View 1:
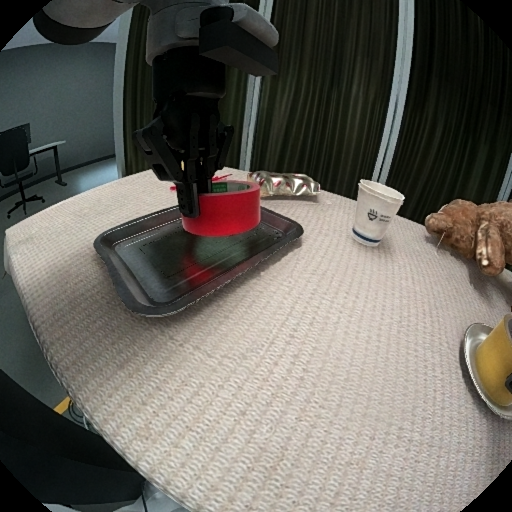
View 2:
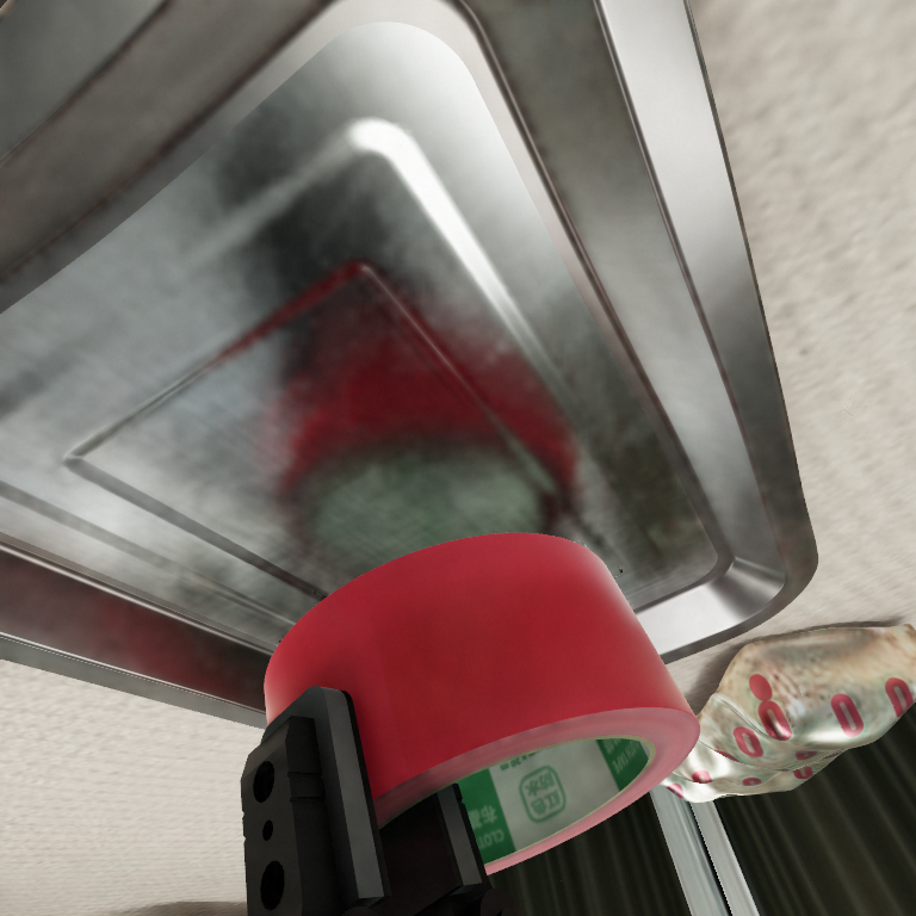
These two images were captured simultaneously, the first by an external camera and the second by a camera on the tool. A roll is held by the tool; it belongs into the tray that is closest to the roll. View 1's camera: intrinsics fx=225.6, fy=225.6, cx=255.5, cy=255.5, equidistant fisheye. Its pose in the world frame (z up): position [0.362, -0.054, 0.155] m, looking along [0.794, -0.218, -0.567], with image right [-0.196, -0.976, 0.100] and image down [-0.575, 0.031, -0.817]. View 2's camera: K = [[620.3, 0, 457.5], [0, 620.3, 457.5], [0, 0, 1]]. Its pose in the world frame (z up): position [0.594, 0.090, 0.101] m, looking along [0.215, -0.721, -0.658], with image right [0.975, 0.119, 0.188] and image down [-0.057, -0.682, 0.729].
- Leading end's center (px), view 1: (221, 220)
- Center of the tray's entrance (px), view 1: (200, 230)
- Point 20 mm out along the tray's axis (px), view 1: (200, 216)
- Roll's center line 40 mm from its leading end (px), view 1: (219, 190)
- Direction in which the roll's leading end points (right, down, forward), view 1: [0.00, 0.87, 0.50]
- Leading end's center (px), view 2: (450, 653)
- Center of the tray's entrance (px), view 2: (422, 571)
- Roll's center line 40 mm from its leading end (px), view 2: (499, 801)
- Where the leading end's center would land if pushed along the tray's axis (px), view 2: (444, 619)
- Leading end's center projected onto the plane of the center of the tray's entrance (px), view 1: (221, 227)
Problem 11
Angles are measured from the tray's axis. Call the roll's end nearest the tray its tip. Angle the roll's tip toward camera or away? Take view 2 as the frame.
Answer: toward
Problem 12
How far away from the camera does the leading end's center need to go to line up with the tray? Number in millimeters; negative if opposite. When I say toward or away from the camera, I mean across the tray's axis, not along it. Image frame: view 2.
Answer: -28.0
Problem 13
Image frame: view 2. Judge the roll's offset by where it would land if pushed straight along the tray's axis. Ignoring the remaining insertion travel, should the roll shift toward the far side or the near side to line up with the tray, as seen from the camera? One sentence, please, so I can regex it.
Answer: It should shift toward the near side.
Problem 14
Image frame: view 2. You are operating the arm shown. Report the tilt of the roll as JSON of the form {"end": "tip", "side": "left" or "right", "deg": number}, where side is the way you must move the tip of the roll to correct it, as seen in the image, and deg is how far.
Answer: {"end": "tip", "side": "right", "deg": 7}
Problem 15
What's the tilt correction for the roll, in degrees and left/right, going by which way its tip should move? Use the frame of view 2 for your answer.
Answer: 7° right
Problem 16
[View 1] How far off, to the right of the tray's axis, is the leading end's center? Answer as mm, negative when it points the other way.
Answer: 26.6
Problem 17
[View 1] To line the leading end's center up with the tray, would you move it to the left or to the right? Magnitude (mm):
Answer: Left, 26.6 mm
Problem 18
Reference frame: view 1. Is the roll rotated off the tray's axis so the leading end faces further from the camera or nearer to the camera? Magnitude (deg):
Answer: Nearer, 6°
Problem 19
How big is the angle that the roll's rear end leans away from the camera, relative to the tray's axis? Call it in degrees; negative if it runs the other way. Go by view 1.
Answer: 6
